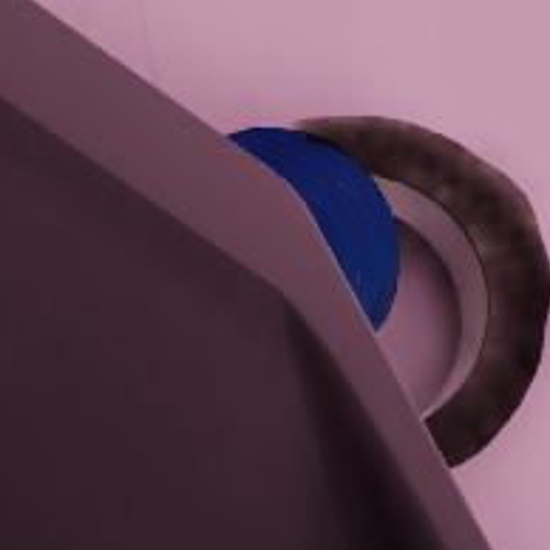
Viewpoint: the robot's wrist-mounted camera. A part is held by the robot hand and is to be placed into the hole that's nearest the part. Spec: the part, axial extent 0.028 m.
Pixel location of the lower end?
[280, 250]

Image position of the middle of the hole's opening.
[356, 303]

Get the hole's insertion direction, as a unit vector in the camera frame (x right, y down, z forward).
[0.07, 0.11, 0.99]

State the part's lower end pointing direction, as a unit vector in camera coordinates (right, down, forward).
[0.46, -0.12, 0.88]

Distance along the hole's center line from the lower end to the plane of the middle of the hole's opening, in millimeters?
Can't tell exactly when looking along the axis: probably 0 to 10 mm. A side view would settle it.

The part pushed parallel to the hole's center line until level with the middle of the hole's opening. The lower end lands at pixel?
[275, 260]

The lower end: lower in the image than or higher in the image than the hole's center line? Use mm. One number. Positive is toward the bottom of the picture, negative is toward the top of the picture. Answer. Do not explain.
-1.5

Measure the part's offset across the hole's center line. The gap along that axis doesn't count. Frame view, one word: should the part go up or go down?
down

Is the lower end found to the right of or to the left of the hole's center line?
left

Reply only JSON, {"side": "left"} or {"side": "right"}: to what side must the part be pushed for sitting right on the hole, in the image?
{"side": "right"}

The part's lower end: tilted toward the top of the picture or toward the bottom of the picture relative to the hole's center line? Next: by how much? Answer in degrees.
Unclear from this view: probably between 29° up and 1° up. I'd look again from closer, or from another side.

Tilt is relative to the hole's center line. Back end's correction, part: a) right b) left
a

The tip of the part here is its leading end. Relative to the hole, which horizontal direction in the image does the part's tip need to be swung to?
Left
